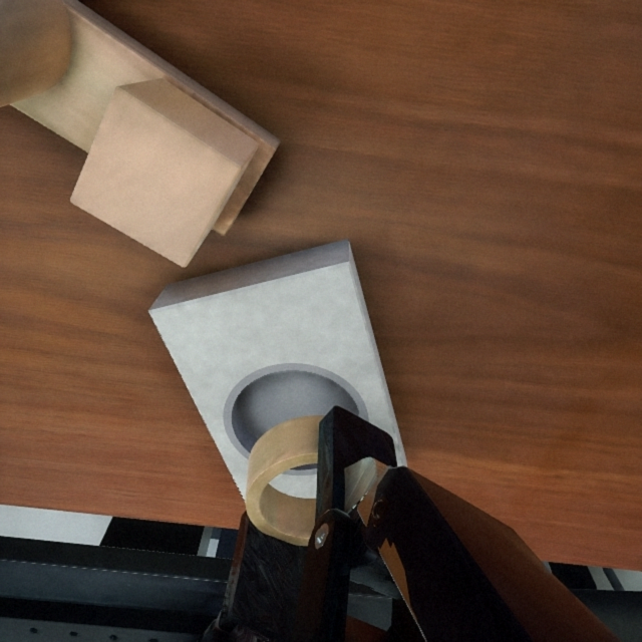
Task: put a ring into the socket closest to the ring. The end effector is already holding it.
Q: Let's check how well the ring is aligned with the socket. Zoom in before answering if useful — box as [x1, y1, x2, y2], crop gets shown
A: [170, 240, 470, 540]
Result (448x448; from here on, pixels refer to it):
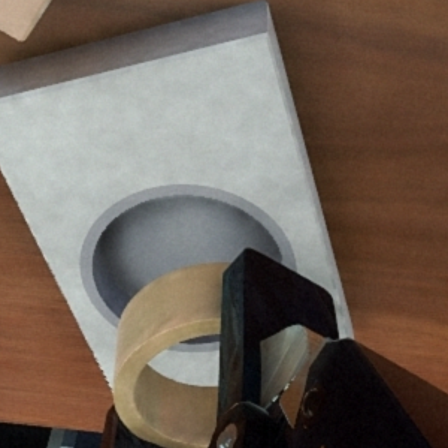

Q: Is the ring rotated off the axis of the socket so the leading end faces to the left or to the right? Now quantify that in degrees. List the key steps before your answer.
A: Leading end at (214, 332)
10 mm back along its center line: (217, 371)
If it were straight, that would be at (212, 370)
The difference has a component of 5.4 px to the right
At about 5.05 px/mm, that's 5.4 / 5.05 = 1.1 mm
Its tail end leans asin(1.1 / 10) = 6° that way, so its leading end points to the left
Final answer: 6° left

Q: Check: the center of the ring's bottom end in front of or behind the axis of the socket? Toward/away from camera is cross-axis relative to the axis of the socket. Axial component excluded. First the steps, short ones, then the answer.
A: Leading end at (214, 332), socket at (188, 274)
Gap along the axis ≈ 18.6 mm
Pushed straight in, it lands at (218, 273)
Its miss has a component of 3.6 px toward the viewer
Scale that way ≈ 3.32 px/mm
Offset = 3.6 / 3.32 = 1.1 mm
Final answer: in front

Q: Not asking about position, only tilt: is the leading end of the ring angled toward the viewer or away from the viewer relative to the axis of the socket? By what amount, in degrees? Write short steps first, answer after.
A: If it were straight, the ring would be seen about 45° from end-on
It's seen about 48° from end-on
Its tail end leans 48 - 45 = 3° away from the viewer, so its leading end points toward the viewer
Final answer: 3° toward

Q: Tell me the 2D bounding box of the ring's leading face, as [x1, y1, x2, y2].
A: [117, 260, 310, 396]

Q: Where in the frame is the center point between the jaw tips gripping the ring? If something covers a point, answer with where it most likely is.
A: (216, 346)

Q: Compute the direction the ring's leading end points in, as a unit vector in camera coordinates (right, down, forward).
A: [-0.07, -0.52, 0.85]

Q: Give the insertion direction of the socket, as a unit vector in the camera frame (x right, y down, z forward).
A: [0.03, -0.49, 0.87]

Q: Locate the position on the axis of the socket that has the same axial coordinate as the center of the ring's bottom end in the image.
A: (181, 333)
